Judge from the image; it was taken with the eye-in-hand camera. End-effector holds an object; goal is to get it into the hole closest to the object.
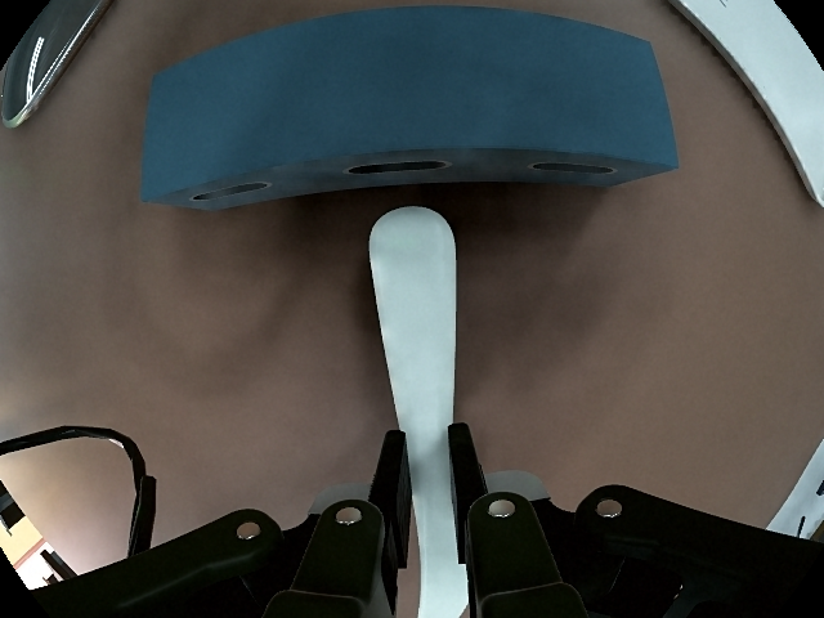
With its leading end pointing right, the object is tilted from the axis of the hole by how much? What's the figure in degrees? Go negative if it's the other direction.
-1
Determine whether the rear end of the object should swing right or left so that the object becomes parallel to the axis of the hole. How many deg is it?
1 degree left
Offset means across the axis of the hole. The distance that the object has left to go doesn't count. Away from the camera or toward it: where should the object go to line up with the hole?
Toward it
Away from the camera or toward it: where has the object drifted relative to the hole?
Away from it
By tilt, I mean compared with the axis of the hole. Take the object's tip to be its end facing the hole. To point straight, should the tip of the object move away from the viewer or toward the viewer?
toward
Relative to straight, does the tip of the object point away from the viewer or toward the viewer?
away
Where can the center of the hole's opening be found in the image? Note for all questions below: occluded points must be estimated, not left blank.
[397, 167]
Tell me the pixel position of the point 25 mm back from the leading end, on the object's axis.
[415, 293]
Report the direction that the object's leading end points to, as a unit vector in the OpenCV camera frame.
[-0.08, -1.00, 0.00]
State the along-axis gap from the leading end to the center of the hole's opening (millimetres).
9.9
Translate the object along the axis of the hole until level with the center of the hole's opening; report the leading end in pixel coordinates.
[406, 173]
